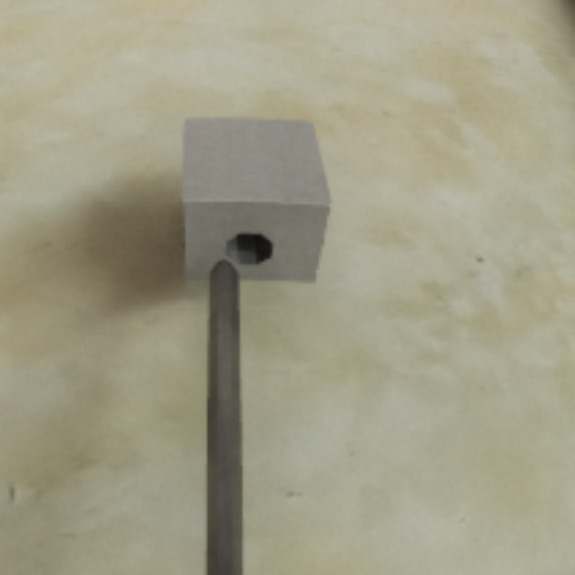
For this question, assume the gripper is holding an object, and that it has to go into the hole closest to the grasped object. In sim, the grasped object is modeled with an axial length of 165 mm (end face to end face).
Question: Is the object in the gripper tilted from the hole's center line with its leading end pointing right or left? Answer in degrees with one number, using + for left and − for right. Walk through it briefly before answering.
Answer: Leading end at (223, 262)
50 mm back along its center line: (224, 495)
If it were straight, that would be at (232, 497)
The difference has a component of 7.4 px left
At about 7.11 px/mm, that's 7.4 / 7.11 = 1.0 mm
Its tail end leans asin(1.0 / 50) = 1° that way, so its leading end points right
Answer: -1
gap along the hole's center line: 5.7 mm
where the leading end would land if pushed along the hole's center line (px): (223, 243)
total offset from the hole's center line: 5.0 mm
